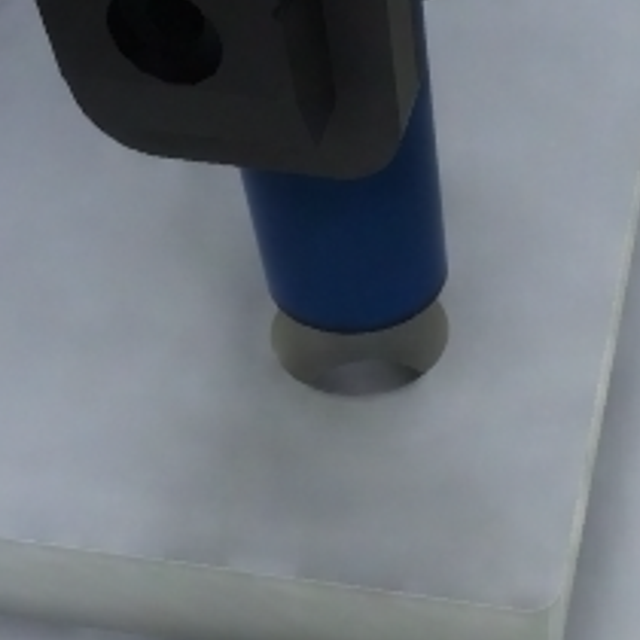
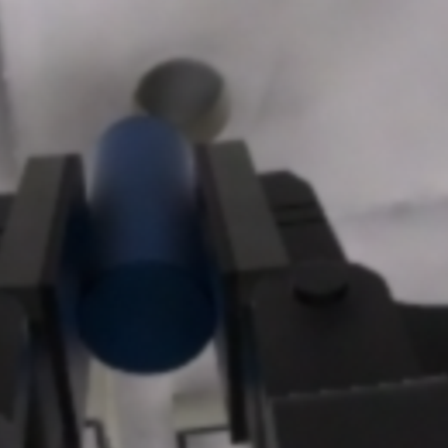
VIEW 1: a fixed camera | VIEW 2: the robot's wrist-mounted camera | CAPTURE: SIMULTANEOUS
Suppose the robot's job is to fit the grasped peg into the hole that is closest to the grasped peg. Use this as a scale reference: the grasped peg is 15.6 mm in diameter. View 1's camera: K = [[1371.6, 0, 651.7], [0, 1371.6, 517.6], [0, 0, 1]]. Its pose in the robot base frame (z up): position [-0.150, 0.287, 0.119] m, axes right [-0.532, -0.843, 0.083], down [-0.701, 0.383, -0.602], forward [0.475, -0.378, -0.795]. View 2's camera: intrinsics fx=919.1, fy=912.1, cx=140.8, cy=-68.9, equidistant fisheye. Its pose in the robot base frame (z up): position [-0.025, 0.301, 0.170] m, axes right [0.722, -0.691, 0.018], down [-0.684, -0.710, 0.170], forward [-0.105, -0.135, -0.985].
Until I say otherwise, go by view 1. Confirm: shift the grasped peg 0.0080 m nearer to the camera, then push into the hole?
Not yet. That move goes the wrong way. Tilt the grasped peg's back end 2 deg to the right, pivoting on its leading end. Move the grasped peg 0.0080 m further from the camera. Then guide it straight in.
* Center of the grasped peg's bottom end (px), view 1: [358, 274]
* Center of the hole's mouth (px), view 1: [360, 329]
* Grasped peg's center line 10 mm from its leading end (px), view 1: [343, 183]
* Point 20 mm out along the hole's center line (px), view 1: [340, 167]
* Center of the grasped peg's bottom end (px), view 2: [142, 159]
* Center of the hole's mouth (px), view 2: [181, 106]
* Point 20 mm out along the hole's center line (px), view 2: [189, 151]
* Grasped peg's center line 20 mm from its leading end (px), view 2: [143, 212]
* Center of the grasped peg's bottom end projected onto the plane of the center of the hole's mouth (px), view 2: [140, 125]
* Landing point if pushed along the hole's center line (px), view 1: [371, 388]
